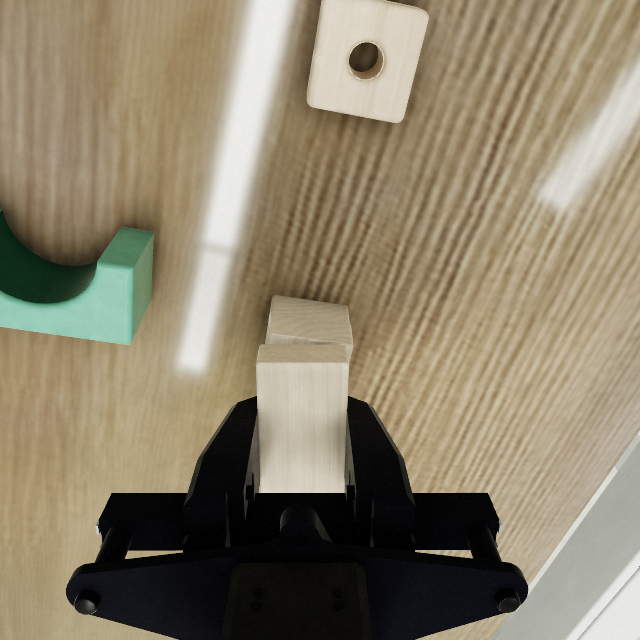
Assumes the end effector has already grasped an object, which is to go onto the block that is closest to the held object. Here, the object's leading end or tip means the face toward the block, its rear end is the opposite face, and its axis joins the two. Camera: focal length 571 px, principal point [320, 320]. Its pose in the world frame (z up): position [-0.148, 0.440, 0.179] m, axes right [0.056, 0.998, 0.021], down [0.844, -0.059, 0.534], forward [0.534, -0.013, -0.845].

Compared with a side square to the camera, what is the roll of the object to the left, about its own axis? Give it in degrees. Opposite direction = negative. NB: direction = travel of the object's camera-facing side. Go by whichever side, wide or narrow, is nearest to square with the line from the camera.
1.3
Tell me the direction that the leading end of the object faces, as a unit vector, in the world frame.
[0.17, 0.00, -0.99]
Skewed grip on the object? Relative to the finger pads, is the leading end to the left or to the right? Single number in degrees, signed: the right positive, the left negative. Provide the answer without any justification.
0.1
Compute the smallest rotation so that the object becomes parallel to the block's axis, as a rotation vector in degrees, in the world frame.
[0, 10, 0]
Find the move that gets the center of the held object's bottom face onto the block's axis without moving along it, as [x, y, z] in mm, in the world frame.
[-0.4, -1.7, 0.0]
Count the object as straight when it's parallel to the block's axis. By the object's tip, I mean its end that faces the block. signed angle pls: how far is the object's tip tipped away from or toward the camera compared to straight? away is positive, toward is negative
+9.6°
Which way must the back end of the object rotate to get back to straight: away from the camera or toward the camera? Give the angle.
Away from the camera, 9.6°
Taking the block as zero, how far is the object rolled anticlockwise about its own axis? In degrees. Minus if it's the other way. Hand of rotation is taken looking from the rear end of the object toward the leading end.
9.2
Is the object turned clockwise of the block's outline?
No.
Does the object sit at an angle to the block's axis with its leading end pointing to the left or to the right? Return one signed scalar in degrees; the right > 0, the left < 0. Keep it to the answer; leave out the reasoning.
0.7
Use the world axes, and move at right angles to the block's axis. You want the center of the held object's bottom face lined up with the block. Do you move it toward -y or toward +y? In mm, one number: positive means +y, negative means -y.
-1.7
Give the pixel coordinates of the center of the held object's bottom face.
[302, 420]
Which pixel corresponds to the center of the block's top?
[298, 407]
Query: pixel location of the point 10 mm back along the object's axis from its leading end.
[302, 437]
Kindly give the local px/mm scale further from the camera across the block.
2.2
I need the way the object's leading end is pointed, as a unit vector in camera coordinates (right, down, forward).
[-0.01, -0.39, 0.92]
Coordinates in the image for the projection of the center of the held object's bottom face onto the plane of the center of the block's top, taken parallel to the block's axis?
[303, 408]
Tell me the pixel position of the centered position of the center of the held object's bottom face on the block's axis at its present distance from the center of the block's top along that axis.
[297, 420]
